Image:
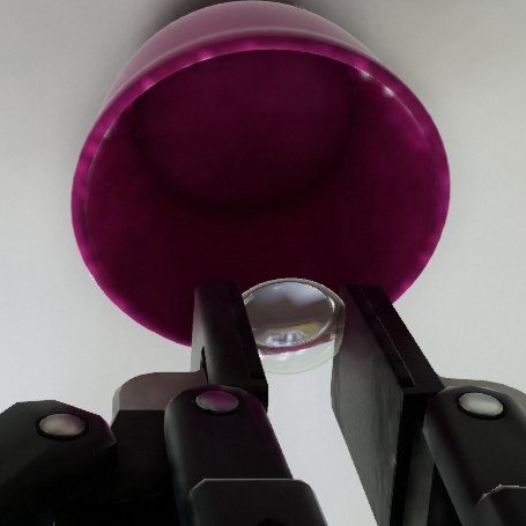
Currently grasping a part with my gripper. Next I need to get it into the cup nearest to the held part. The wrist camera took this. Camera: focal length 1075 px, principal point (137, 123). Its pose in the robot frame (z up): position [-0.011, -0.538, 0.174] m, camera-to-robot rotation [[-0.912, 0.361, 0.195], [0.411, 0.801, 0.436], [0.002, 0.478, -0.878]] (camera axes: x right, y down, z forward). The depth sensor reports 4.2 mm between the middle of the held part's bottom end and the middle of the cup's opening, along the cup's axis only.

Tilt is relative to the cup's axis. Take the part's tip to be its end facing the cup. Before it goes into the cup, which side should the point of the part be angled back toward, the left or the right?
It should be angled back toward the left.
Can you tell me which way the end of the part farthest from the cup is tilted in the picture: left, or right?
Left
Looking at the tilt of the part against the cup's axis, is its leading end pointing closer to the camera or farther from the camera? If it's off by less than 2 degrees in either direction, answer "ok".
closer
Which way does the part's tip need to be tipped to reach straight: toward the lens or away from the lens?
Away from the lens, by 8°.
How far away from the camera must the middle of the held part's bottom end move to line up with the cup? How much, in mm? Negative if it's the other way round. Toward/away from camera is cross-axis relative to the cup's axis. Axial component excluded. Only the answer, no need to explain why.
-17
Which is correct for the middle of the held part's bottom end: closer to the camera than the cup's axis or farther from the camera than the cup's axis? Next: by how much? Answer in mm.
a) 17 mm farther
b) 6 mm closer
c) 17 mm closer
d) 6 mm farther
a
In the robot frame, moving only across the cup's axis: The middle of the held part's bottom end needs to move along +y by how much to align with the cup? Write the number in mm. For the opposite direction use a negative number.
-17
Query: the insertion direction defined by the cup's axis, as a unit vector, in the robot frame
[0.00, 0.00, -1.00]
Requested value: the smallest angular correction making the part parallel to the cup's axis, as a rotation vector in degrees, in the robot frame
[8, -3, 0]
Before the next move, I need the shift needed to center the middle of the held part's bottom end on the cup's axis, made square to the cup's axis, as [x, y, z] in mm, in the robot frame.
[-2.9, -16.9, 0.0]
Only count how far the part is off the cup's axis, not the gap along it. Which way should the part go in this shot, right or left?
It should go left.
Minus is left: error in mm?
1 mm
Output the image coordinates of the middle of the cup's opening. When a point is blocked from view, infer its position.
(260, 211)
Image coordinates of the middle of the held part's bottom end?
(284, 314)
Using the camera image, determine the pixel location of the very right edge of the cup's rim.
(438, 179)
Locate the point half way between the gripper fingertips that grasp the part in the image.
(283, 342)
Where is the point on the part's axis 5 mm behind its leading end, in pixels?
(288, 338)
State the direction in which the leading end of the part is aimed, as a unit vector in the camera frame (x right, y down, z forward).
[-0.01, -0.60, 0.80]
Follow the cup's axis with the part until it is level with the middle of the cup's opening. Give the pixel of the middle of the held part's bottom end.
(281, 297)
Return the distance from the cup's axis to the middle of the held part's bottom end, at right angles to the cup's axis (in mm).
17 mm
